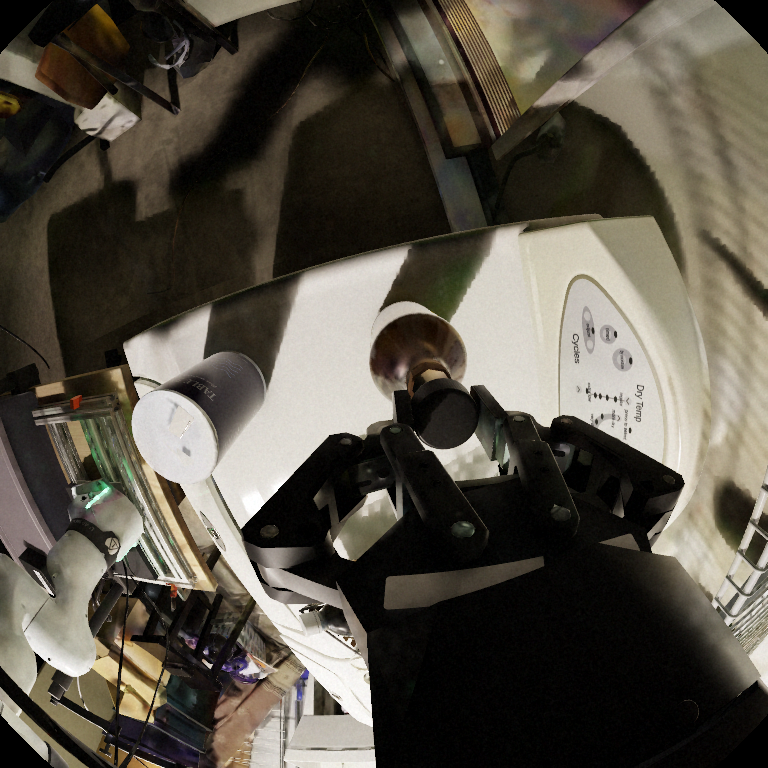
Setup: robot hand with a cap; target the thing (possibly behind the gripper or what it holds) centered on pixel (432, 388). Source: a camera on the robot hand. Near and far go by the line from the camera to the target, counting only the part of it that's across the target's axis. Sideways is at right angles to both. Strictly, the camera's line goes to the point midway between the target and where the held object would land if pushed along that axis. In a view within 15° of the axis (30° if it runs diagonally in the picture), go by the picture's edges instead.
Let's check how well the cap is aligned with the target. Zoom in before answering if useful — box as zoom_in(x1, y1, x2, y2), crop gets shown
zoom_in(380, 350, 480, 450)
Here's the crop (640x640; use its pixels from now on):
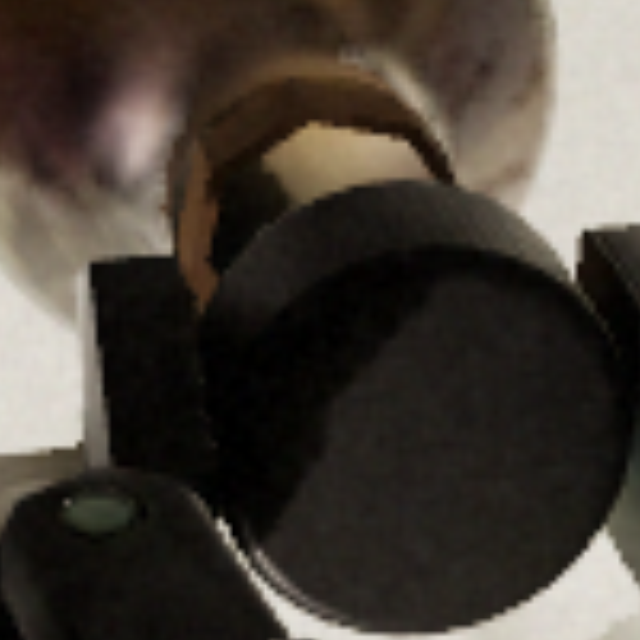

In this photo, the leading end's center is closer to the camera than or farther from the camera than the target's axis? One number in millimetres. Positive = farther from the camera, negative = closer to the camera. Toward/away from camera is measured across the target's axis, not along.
2.5

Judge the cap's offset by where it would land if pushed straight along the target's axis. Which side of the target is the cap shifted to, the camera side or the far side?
The far side, 2.5 mm.
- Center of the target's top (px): [333, 249]
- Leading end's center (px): [391, 371]
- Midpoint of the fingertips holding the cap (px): [377, 348]
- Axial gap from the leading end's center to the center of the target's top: 22.5 mm
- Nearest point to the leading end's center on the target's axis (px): [378, 344]
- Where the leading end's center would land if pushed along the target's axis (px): [344, 274]
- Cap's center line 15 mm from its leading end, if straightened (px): [428, 451]
